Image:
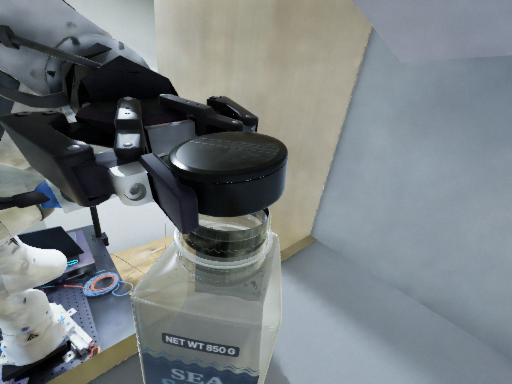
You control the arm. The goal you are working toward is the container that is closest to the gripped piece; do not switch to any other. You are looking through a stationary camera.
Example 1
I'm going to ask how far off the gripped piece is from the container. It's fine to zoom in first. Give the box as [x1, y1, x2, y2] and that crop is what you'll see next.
[160, 110, 340, 290]
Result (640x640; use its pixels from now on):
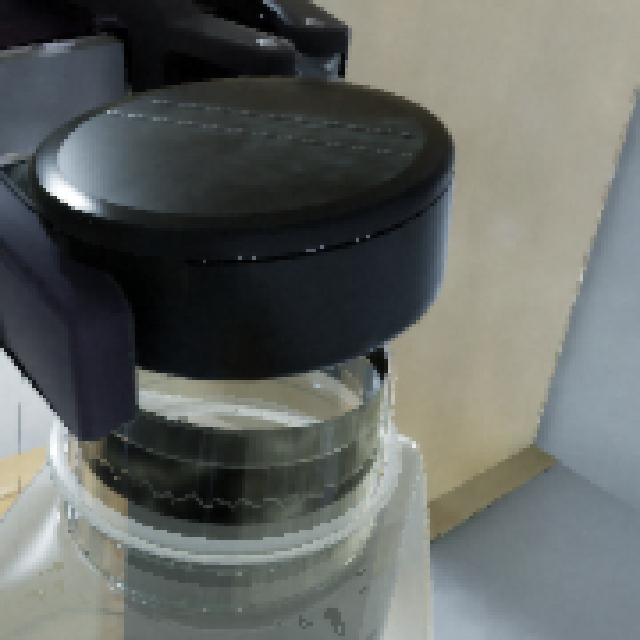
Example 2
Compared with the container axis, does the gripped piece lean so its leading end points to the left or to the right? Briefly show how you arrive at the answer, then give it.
Leading end at [258, 260]
10 mm back along its center line: [252, 199]
If it were straight, that would be at [265, 194]
The difference has a component of 12.1 px to the left
At about 7.19 px/mm, that's 12.1 / 7.19 = 1.7 mm
Its top leans asin(1.7 / 10) = 10° that way, so its leading end points to the right
Answer: right
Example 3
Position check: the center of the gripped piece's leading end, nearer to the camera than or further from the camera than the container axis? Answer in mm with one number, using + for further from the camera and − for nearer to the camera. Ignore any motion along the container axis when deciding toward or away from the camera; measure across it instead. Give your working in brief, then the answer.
Leading end at [258, 260], container at [240, 342]
Gap along the axis ≈ 13.6 mm
Pushed straight on, it lands at [250, 342]
Its miss has a component of 1.1 px further from the camera
Scale that way ≈ 3.02 px/mm
Offset = 1.1 / 3.02 = 0.4 mm
Answer: 0.4
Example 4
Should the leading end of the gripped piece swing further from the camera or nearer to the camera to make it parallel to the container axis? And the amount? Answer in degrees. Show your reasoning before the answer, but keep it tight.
If it were straight, the gripped piece would be seen about 69° from end-on
It's seen about 59° from end-on
Its top leans 69 - 59 = 10° nearer to the camera, so its leading end points further from the camera
Answer: nearer, 10°
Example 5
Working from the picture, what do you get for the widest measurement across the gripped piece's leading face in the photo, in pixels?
383 px
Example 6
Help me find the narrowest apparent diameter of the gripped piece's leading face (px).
200 px
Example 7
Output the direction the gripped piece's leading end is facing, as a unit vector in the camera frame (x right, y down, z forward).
[0.01, 0.83, 0.56]
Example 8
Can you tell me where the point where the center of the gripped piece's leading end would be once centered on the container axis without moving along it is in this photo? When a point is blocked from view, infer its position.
[248, 260]
